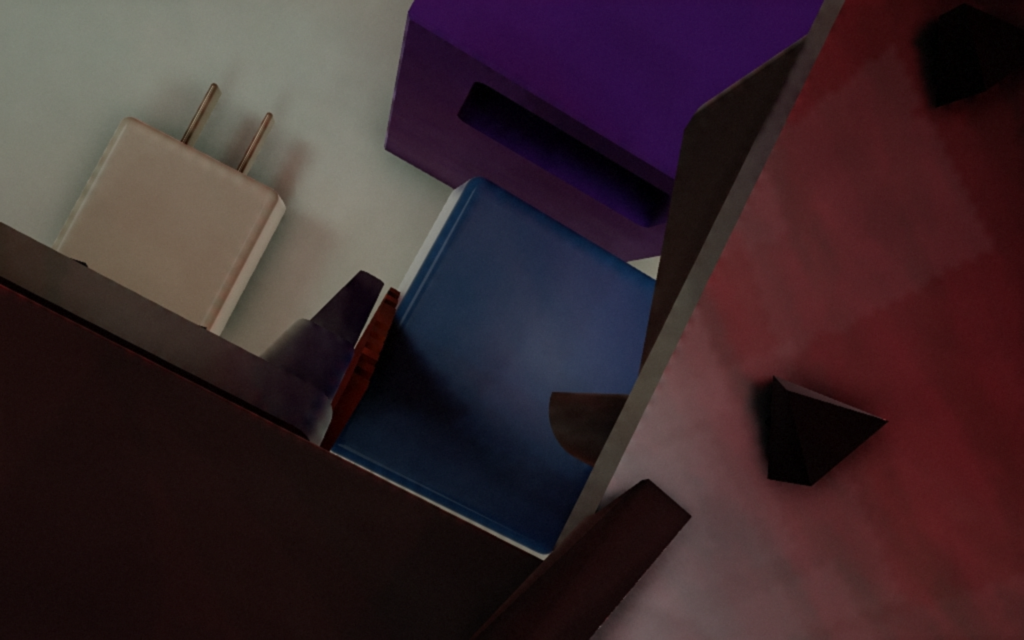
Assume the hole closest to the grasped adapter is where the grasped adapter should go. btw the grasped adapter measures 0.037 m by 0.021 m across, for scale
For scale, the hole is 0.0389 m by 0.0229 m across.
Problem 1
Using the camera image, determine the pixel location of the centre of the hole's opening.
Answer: (570, 162)
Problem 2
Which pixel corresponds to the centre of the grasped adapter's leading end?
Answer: (572, 233)
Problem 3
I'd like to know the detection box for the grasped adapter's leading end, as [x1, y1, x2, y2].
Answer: [463, 166, 693, 293]
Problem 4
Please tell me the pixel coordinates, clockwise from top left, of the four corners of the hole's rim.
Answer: (475, 78), (699, 213), (644, 228), (455, 117)
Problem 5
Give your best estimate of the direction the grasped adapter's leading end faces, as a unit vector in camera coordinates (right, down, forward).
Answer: [0.48, -0.87, 0.03]
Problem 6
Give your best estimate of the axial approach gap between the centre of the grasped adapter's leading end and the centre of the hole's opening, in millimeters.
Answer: 12 mm
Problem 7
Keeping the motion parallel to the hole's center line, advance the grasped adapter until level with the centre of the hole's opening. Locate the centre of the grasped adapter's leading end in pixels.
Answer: (606, 168)
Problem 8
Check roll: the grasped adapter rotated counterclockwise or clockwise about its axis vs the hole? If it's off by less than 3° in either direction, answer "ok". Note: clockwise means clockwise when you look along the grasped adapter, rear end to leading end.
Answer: ok
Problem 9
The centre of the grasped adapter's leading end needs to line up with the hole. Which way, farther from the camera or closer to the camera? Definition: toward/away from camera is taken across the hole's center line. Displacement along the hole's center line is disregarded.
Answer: farther
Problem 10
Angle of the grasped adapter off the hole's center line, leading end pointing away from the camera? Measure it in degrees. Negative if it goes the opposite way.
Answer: -3
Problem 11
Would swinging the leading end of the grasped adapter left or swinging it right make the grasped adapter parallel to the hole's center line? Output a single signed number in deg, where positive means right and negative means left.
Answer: -1
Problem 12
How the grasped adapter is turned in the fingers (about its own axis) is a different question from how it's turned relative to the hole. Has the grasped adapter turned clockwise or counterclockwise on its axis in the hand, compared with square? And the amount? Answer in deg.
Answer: clockwise, 2°
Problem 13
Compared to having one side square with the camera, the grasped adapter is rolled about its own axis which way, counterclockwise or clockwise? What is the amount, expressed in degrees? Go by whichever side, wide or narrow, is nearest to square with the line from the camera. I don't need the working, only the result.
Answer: clockwise, 13°
